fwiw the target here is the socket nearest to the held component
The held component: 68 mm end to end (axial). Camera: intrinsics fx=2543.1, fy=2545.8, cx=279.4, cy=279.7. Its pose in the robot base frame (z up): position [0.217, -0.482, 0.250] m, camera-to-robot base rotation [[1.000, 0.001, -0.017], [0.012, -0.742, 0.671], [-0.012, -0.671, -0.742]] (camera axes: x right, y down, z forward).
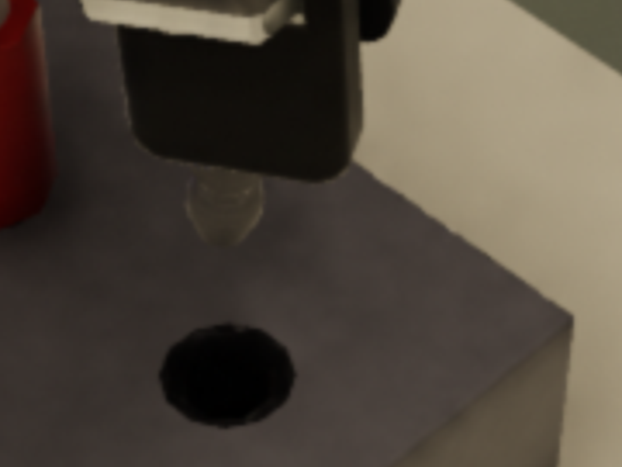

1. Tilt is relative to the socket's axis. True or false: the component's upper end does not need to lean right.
true

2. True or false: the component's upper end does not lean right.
false

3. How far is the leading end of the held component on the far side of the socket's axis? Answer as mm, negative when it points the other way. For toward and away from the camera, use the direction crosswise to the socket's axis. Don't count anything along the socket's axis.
-0.1

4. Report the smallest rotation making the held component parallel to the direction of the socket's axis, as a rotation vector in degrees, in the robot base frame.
[-2, -5, 0]

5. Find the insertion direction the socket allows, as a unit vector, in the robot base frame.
[0.00, 0.00, -1.00]

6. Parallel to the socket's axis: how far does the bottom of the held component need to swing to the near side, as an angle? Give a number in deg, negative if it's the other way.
2

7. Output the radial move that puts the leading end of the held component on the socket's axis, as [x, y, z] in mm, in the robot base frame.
[-0.1, 0.1, 0.0]

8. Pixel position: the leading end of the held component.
(221,231)

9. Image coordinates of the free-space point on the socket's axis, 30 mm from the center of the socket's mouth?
(219,189)

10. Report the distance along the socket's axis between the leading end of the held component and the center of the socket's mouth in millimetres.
23.7 mm

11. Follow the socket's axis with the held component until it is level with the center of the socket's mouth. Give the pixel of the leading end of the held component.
(228,375)

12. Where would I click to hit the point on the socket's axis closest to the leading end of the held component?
(221,230)

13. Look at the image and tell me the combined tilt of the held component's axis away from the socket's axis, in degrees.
5°
